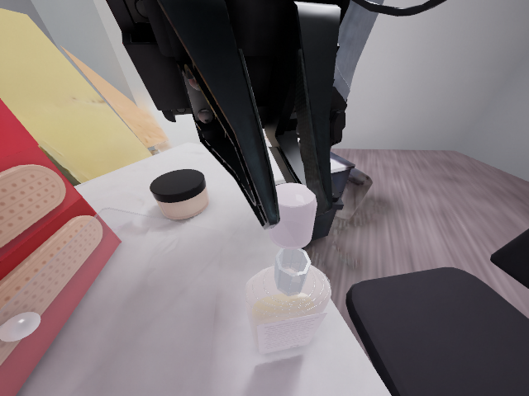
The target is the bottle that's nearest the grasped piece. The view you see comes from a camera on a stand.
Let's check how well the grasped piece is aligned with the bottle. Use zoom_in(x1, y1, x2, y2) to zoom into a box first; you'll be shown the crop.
zoom_in(200, 190, 330, 320)
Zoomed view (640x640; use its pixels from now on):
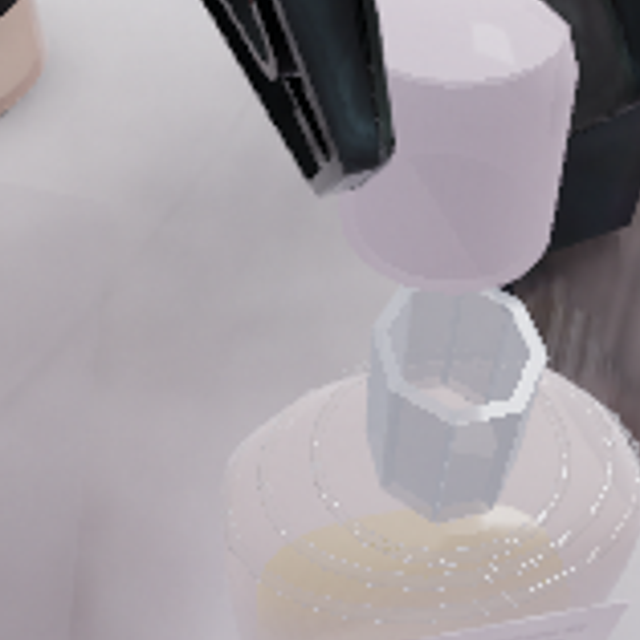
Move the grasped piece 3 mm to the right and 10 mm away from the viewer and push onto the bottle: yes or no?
No. That move goes the wrong way. Tilt the grasped piece's tail end 4° to the right and 4° toward the viewer, pivoting on its lower end. Move the grasped piece 3 mm to the right and 10 mm toward the viewer. Then guide it straight on.
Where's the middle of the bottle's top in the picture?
(458, 342)
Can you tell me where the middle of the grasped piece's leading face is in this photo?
(443, 211)
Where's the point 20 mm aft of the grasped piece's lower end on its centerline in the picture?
(451, 46)
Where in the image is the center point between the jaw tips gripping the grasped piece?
(485, 119)
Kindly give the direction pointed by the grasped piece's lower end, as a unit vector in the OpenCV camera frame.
[0.05, 0.84, 0.53]
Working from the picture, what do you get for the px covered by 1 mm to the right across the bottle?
10.7
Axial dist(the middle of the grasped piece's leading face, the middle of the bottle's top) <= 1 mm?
no
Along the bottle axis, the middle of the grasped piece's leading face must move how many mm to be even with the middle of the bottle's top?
7 mm
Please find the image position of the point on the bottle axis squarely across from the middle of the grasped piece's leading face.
(467, 297)
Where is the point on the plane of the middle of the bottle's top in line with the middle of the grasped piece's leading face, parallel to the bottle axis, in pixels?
(437, 255)
